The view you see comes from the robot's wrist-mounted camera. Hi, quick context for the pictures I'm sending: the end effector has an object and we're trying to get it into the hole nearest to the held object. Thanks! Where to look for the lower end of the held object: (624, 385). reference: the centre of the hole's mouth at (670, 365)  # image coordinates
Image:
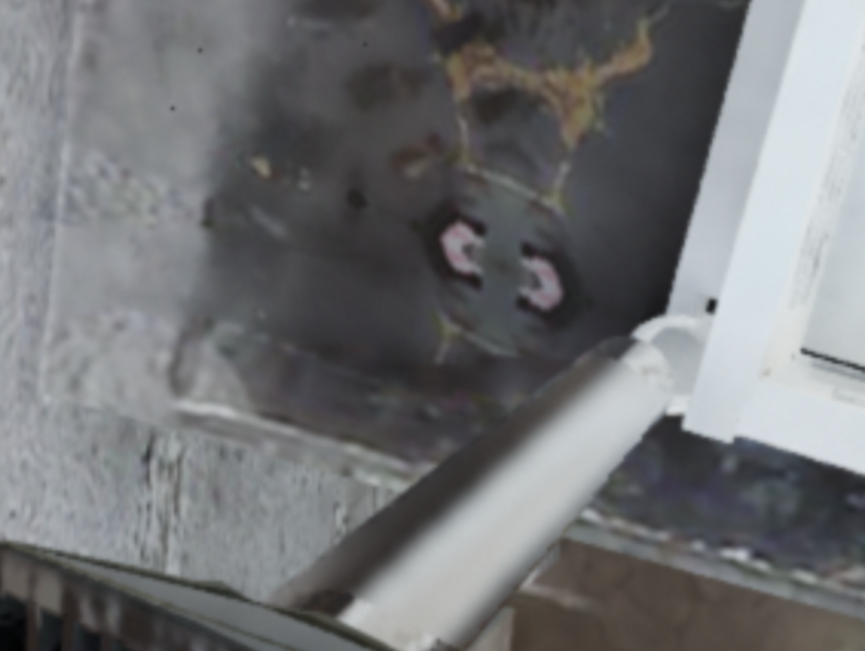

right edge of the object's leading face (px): (673, 385)
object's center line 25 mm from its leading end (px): (599, 409)

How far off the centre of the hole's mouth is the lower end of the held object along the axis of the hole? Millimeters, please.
Unclear when looking along the axis: roughly 89 to 133 mm. A side view would help.
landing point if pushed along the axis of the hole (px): (683, 356)
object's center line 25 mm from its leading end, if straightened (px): (604, 395)

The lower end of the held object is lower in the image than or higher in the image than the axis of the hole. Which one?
higher

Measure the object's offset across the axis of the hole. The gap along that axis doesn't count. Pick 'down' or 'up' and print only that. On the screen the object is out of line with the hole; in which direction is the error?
up

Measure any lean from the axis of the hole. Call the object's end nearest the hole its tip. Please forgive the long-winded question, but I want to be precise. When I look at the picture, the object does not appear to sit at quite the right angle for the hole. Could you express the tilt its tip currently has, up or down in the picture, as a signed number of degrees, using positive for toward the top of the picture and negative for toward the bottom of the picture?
+5.0°

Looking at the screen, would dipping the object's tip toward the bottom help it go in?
Yes
